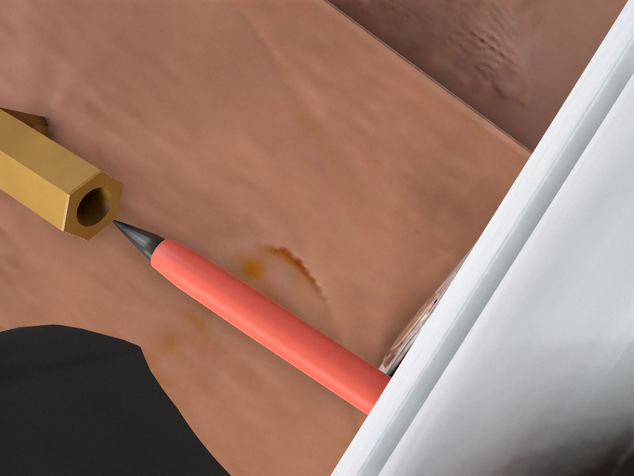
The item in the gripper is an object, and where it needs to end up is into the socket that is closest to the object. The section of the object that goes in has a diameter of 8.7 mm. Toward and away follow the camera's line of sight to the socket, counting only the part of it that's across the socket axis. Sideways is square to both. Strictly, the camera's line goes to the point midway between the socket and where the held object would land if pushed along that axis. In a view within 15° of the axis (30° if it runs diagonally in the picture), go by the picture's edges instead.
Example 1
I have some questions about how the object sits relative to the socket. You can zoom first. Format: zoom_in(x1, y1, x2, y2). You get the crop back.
zoom_in(20, 120, 220, 320)
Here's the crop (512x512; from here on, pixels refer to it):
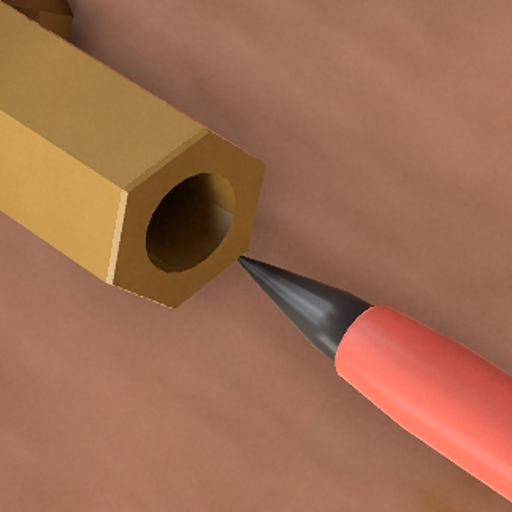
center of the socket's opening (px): (191, 223)
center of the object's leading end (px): (239, 258)
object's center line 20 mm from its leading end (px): (417, 375)
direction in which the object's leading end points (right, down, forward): [-0.84, -0.52, 0.19]
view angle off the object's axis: 63.6°
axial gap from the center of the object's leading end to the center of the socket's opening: 2.7 mm
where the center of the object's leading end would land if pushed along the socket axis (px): (218, 244)

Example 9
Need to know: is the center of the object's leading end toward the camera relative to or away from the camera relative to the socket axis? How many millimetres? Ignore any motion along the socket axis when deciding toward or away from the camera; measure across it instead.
away, 4.7 mm

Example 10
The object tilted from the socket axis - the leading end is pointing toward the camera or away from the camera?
toward

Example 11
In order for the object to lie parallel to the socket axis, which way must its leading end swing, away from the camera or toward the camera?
away

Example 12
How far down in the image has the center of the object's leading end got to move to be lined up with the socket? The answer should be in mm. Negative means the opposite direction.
-0.3

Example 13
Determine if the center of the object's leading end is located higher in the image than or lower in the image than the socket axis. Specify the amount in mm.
lower, 0.3 mm
